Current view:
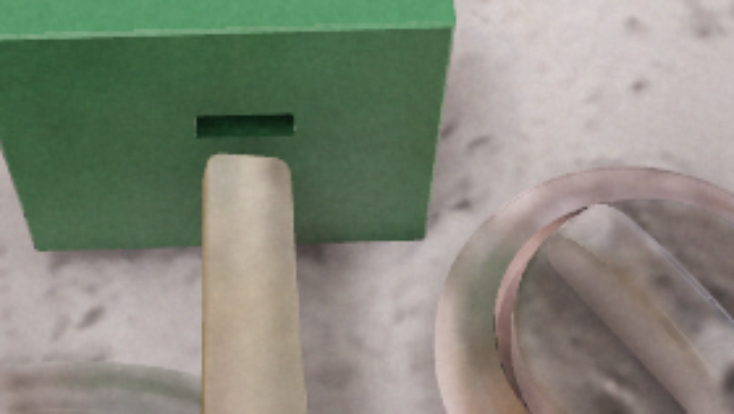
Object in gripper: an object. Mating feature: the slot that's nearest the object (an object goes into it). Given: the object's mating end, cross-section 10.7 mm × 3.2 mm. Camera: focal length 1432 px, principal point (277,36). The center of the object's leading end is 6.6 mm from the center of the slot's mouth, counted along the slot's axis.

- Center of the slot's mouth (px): (244,126)
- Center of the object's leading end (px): (246,161)
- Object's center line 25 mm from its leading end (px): (246,359)
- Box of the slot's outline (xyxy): [193, 113, 294, 138]
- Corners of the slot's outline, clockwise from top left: (193,116), (294,113), (294,135), (196,138)
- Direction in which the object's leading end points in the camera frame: [-0.01, -0.85, 0.52]
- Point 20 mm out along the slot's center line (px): (246,269)
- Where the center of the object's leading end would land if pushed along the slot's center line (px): (246,116)
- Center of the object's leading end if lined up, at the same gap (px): (245,171)

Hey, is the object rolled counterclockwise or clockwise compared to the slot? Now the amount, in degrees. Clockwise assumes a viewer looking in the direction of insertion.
Clockwise, 10°

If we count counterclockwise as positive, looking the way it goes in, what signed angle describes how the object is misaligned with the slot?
-10°

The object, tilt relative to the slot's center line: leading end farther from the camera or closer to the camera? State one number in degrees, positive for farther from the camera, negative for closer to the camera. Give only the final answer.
-4

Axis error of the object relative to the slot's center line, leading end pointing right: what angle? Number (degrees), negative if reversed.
1

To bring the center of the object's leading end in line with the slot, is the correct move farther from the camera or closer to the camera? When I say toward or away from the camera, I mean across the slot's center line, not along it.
Farther

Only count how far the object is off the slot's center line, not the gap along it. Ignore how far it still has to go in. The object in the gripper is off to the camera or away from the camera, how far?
To the camera, 2.4 mm.
